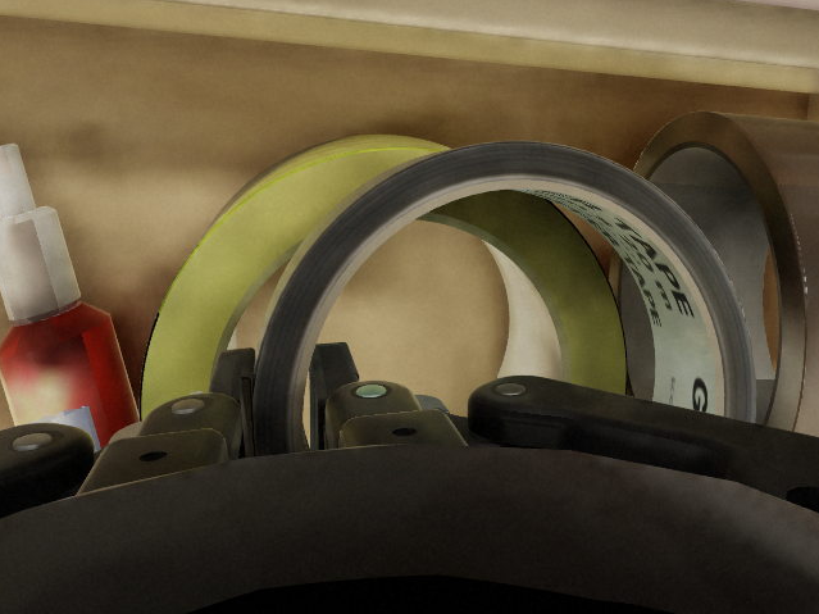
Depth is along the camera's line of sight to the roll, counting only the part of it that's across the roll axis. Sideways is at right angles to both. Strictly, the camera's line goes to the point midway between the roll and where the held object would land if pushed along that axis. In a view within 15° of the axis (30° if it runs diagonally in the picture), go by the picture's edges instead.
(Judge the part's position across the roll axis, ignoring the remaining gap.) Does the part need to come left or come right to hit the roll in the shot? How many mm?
Left, 19 mm

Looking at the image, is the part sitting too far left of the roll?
No

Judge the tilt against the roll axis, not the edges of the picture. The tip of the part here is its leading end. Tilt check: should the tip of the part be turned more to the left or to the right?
right

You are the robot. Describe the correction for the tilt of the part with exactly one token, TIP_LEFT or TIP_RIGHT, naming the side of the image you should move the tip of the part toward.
TIP_RIGHT

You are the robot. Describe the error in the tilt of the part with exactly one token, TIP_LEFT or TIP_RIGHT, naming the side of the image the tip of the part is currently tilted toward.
TIP_LEFT

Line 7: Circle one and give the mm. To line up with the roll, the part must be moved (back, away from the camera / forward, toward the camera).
Back, away from the camera, 1 mm

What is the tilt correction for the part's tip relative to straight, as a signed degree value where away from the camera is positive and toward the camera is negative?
-6°
